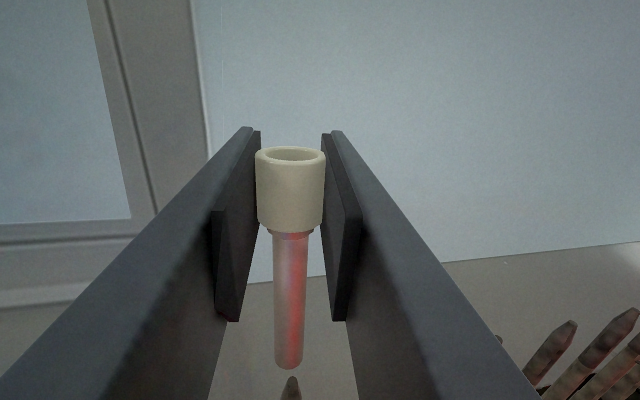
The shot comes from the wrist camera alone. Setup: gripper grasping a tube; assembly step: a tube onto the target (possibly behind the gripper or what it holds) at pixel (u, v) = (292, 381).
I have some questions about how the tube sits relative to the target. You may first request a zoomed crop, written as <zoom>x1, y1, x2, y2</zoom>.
<zoom>240, 270, 370, 400</zoom>
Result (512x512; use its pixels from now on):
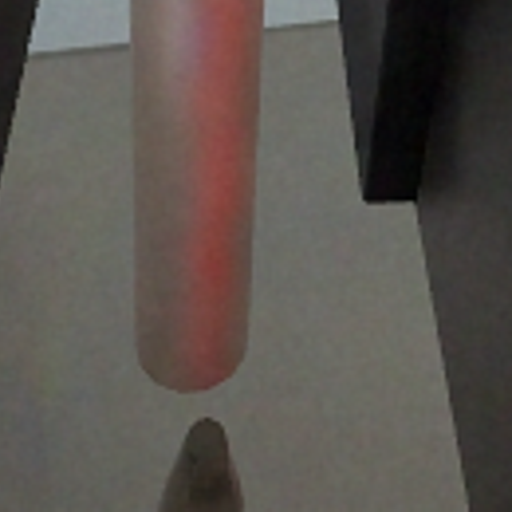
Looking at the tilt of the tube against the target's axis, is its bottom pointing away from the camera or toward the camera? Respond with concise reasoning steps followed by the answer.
If it were straight, the tube would be seen about 32° from end-on
It's seen about 37° from end-on
Its rear end leans 37 - 32 = 5° away from the camera, so its bottom points toward the camera
Final answer: Toward
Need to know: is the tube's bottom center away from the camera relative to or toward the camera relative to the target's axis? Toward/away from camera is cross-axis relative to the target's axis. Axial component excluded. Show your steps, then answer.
Bottom at x=192, y=337, target at x=206, y=438
Gap along the axis ≈ 1.7 mm
Pushed straight on, it lands at x=191, y=347
Its miss has a component of 90.5 px away from the camera
Scale that way ≈ 9.95 px/mm
Offset = 90.5 / 9.95 = 9.1 mm
Final answer: Away
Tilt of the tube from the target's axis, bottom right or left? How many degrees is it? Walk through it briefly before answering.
Bottom at x=192, y=337
30 mm back along its center line: x=195, y=122
If it were straight, that would be at x=204, y=143
The difference has a component of 10.6 px left
At about 10.59 px/mm, that's 10.6 / 10.59 = 1.0 mm
Its rear end leans asin(1.0 / 30) = 2° that way, so its bottom points right
Final answer: Right, 2 degrees
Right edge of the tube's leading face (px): x=249, y=338
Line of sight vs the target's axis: 28 degrees
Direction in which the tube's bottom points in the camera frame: [-0.06, 0.92, 0.39]
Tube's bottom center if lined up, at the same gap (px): x=207, y=428
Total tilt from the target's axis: 5 degrees
